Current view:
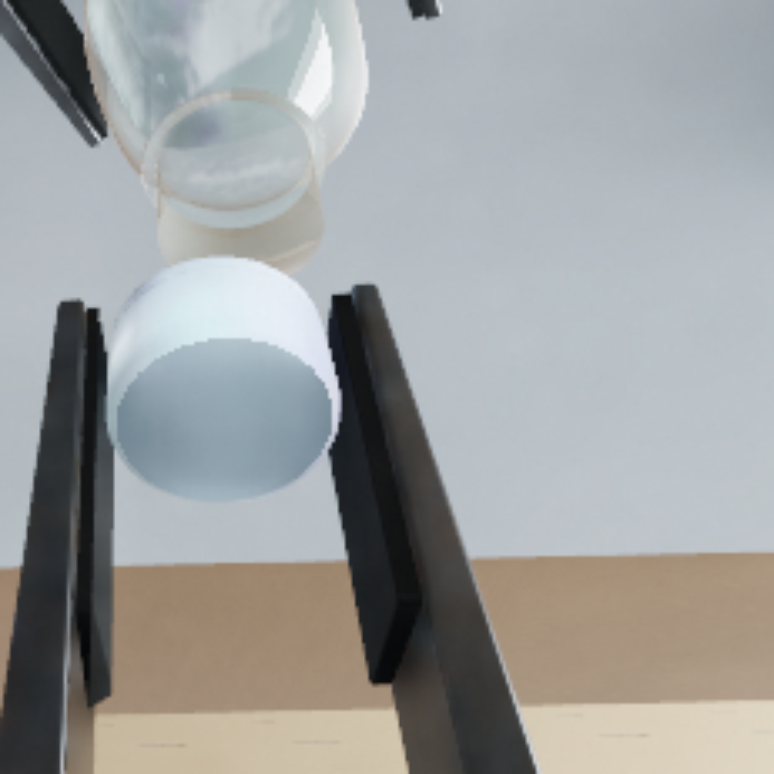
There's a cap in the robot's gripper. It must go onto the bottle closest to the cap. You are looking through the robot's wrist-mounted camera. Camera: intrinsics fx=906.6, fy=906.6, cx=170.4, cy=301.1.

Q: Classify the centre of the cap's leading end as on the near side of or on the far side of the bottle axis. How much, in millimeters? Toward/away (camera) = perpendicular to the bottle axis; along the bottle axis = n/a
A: Near side, 1.2 mm
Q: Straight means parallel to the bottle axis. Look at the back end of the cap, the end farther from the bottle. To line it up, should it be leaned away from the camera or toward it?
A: Away
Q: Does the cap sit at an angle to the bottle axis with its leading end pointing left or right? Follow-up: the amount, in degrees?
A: Left, 2°
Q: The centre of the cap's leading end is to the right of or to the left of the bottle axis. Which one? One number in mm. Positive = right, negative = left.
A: -6.3
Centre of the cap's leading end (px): [216, 347]
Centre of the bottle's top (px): [241, 234]
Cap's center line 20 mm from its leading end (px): [224, 423]
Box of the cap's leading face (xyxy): [110, 256, 322, 426]
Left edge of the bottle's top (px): [158, 241]
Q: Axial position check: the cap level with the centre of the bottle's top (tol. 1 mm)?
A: No
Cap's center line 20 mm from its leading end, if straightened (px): [222, 444]
